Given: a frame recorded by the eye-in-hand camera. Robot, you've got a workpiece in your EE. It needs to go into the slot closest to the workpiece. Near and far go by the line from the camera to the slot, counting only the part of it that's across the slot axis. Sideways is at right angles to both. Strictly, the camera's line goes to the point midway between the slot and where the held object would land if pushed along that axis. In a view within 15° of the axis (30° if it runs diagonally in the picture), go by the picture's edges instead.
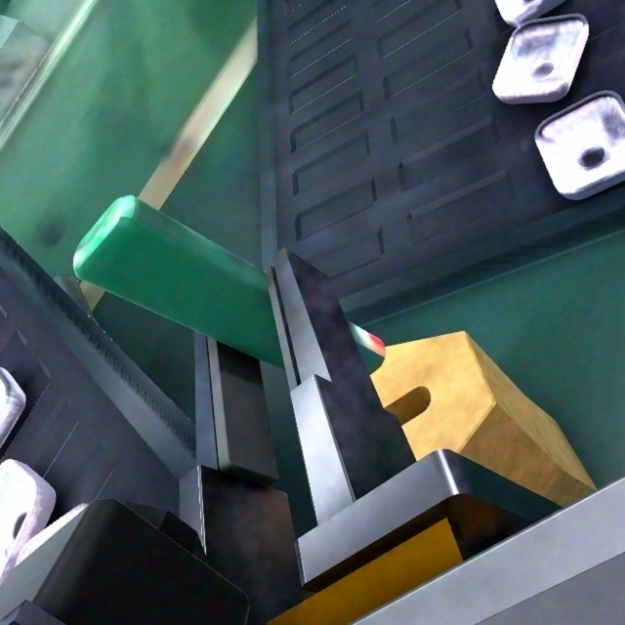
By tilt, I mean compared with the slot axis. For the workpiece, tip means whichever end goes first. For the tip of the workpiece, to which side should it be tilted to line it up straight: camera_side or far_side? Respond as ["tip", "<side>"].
["tip", "camera_side"]
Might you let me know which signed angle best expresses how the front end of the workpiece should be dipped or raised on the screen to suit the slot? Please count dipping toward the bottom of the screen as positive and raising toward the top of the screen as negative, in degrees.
+10°
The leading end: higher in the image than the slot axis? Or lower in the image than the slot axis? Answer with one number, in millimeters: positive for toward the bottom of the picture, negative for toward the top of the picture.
-1.7
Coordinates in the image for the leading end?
[360, 368]
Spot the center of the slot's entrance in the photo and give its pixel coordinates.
[401, 411]
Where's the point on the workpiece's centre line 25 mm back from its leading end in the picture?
[300, 337]
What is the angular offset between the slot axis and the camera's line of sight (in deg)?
50°
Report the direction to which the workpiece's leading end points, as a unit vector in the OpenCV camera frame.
[0.67, 0.38, 0.64]
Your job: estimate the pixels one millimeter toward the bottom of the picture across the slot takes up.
3.3
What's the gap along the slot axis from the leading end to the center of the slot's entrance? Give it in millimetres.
21.7 mm
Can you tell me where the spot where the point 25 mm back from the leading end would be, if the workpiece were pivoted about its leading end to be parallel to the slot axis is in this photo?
[302, 317]
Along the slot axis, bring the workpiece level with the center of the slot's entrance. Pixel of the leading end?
[404, 406]
